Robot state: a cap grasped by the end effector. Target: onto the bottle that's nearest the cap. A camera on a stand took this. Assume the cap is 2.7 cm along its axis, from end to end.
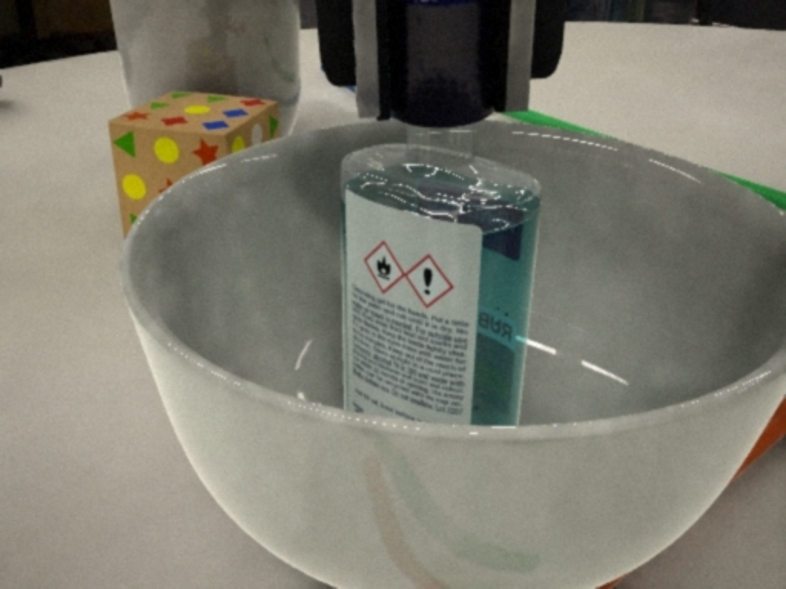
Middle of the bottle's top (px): [438, 155]
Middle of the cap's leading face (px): [442, 106]
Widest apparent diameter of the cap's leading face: 109 px
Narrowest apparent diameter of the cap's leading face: 42 px
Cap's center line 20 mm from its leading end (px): [440, 14]
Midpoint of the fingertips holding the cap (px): [440, 94]
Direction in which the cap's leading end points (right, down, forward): [0.05, 0.82, 0.57]
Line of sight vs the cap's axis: 67.7°

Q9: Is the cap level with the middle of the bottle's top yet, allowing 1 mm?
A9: No
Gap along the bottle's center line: 11.9 mm
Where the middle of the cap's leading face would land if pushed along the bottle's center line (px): [440, 158]
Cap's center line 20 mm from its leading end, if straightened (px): [445, 12]

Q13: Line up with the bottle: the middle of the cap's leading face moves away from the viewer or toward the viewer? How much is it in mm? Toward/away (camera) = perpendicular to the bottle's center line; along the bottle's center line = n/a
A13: Away, 1.8 mm

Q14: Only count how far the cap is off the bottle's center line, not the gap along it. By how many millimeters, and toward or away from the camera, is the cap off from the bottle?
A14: 1.8 mm toward the camera.

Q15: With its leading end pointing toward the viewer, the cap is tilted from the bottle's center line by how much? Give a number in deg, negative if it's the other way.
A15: -6.1

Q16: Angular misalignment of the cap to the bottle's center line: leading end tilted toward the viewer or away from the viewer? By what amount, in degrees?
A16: Away, 6.1°
